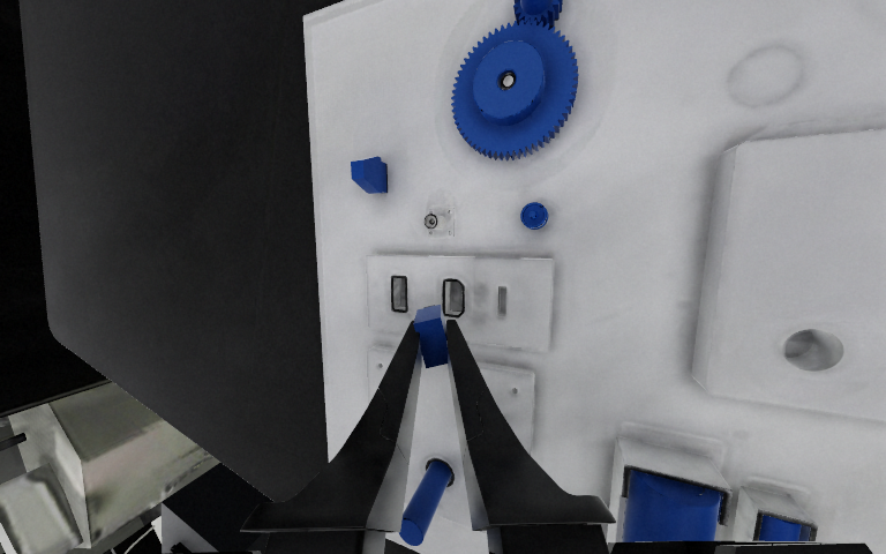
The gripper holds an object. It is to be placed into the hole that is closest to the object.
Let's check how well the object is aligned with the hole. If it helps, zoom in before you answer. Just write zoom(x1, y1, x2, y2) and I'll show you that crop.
zoom(370, 240, 490, 360)
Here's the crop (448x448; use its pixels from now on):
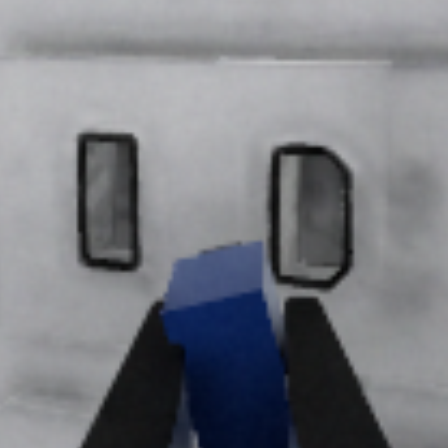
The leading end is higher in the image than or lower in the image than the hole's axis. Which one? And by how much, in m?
lower, 0.0064 m
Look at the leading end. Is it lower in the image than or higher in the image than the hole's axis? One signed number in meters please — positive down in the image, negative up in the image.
+0.0064
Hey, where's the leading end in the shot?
(240, 300)
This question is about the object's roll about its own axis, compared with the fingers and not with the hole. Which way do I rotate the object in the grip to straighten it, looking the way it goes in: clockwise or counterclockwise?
clockwise
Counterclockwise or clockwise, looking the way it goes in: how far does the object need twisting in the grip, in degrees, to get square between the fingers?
clockwise, 13 degrees
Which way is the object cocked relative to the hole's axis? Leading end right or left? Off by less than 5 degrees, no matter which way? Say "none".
left
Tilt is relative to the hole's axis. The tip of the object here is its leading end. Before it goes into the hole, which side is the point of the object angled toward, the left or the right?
It's angled toward the left.
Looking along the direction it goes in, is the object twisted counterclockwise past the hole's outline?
Yes.
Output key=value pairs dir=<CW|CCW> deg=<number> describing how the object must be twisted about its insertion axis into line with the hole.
dir=CW deg=13
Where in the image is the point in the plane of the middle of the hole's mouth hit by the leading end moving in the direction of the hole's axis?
(304, 256)
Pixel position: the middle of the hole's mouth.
(309, 218)
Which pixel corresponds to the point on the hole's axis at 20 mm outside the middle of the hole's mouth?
(263, 245)
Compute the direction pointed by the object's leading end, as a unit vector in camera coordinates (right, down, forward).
[0.00, -0.21, 0.98]
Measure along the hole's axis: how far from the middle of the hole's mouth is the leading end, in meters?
0.0265 m
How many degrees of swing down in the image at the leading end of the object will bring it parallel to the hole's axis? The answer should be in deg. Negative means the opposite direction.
+5
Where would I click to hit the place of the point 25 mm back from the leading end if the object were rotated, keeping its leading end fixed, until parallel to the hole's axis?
(156, 357)
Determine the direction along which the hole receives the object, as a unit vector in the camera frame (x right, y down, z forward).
[0.36, -0.12, 0.92]
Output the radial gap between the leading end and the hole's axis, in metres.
0.0065 m
